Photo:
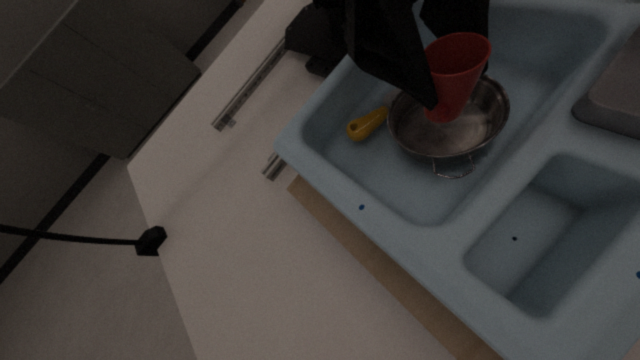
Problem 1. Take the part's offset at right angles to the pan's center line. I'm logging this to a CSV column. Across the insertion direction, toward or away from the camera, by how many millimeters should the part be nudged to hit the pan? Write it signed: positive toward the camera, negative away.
-1.7

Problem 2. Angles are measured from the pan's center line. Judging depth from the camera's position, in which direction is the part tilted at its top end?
Away from the camera's position

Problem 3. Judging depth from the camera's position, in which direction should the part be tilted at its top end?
Toward the camera's position
